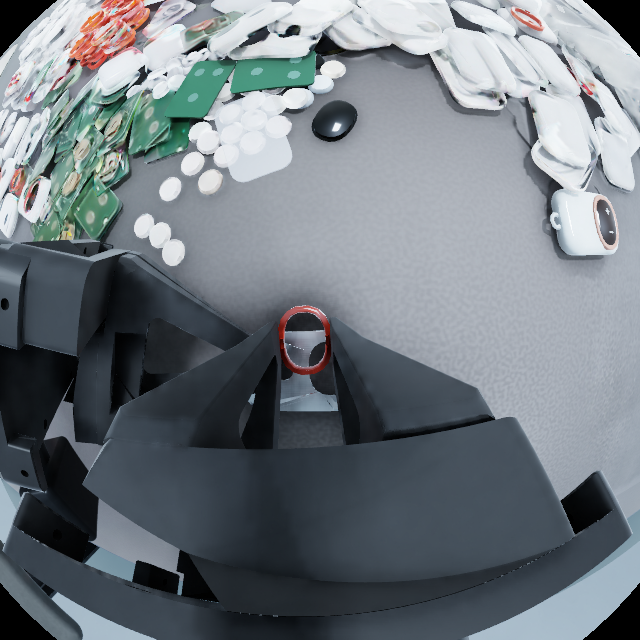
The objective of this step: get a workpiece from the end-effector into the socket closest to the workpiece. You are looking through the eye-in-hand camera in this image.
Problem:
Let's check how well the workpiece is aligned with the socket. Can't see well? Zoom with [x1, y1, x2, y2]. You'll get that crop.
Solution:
[180, 180, 400, 400]
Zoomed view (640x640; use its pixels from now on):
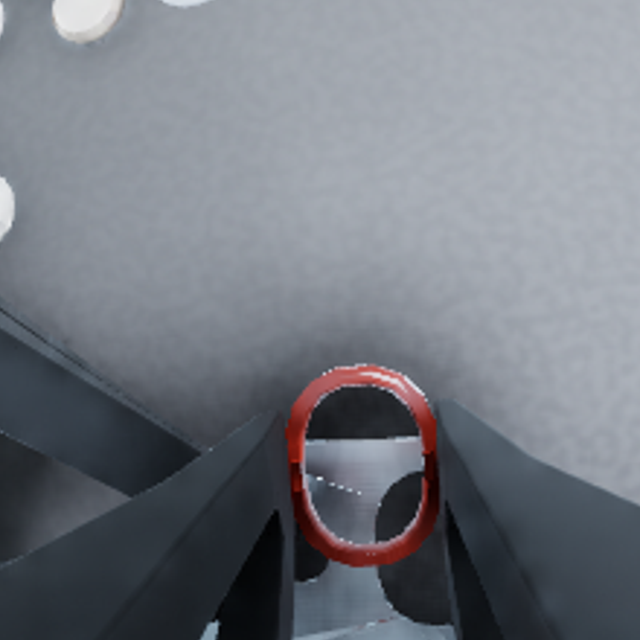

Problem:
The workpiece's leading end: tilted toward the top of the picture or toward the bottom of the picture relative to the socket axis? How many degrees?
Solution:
Up, 1°

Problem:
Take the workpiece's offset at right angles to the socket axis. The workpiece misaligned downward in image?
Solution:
No

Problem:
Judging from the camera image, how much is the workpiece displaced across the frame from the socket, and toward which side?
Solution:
2.7 mm toward the right

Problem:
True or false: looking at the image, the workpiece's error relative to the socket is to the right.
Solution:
True

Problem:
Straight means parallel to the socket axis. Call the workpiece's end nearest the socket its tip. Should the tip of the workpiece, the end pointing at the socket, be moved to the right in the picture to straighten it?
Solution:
Yes

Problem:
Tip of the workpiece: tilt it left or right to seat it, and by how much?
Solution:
Right by 5°
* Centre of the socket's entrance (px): x=349, y=561
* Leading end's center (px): x=364, y=464
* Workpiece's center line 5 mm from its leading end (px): x=362, y=470
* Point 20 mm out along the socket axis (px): x=326, y=604
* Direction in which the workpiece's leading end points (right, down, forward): [-0.02, -0.10, 0.99]
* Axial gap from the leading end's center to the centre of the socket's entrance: 2.5 mm
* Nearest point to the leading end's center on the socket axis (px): x=346, y=566
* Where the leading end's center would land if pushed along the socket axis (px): x=366, y=461
